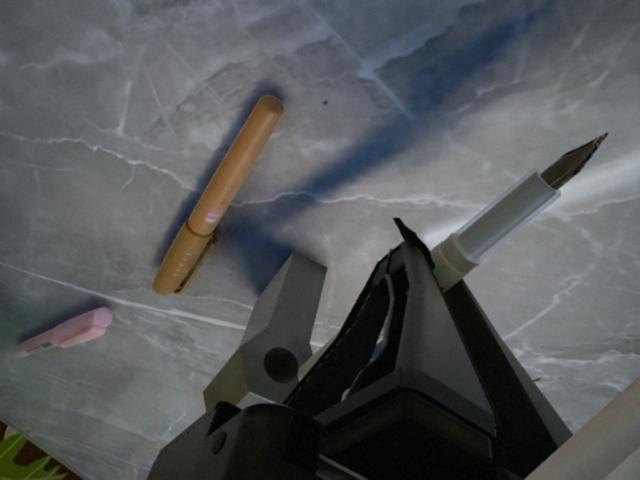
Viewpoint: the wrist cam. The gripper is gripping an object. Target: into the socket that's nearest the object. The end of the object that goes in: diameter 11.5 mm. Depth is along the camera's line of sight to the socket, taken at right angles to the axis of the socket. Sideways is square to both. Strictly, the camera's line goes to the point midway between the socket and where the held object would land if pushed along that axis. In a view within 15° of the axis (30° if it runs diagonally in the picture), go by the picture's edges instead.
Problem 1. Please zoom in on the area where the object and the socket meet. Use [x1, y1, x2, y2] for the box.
[250, 300, 380, 430]
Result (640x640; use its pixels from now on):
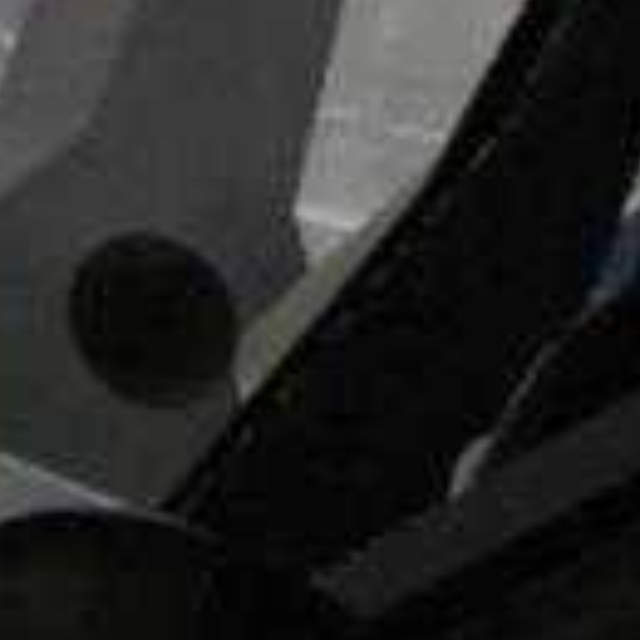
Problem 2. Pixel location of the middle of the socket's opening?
x=154, y=320
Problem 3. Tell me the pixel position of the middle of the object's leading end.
x=278, y=389
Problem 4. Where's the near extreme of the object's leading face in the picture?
x=245, y=421
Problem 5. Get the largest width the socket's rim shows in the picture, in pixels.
187 px
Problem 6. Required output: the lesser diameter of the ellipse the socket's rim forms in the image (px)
159 px
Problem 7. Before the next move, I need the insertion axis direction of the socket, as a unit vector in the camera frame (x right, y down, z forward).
[-0.45, 0.56, 0.70]
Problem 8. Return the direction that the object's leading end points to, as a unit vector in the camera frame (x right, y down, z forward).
[-0.57, 0.61, 0.55]
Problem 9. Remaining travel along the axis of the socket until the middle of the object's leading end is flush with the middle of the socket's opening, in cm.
0.50 cm
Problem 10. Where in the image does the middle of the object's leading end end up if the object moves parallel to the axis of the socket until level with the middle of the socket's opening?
x=250, y=413
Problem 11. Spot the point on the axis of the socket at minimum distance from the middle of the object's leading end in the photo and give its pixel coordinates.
x=180, y=294
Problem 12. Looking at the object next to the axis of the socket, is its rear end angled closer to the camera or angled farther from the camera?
farther
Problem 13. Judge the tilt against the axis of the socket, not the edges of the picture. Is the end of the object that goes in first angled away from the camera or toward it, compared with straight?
toward
